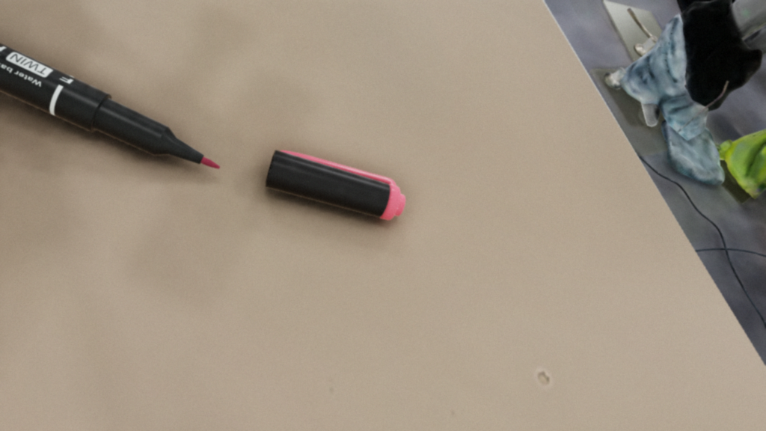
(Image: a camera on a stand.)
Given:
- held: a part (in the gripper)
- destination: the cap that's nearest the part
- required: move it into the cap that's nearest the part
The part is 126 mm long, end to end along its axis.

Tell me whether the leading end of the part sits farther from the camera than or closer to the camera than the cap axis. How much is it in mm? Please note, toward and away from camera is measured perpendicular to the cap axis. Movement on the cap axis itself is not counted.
Can't tell exactly from this view: probably between 2 mm closer and 25 mm farther. A closer look or another angle would help.
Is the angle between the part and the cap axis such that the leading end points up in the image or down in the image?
down
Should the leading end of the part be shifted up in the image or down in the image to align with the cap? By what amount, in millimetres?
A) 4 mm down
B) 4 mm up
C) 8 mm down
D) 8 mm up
B
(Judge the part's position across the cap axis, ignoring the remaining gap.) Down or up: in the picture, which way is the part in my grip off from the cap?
down
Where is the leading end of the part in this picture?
(219, 167)
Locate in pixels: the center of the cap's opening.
(269, 168)
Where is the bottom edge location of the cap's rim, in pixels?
(265, 183)
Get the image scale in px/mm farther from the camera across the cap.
0.2
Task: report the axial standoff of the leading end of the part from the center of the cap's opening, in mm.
13 mm
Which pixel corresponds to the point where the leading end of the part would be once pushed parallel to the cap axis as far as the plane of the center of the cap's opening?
(266, 180)
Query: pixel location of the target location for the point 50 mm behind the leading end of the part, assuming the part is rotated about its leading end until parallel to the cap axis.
(10, 109)
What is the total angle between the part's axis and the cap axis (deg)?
9.7°
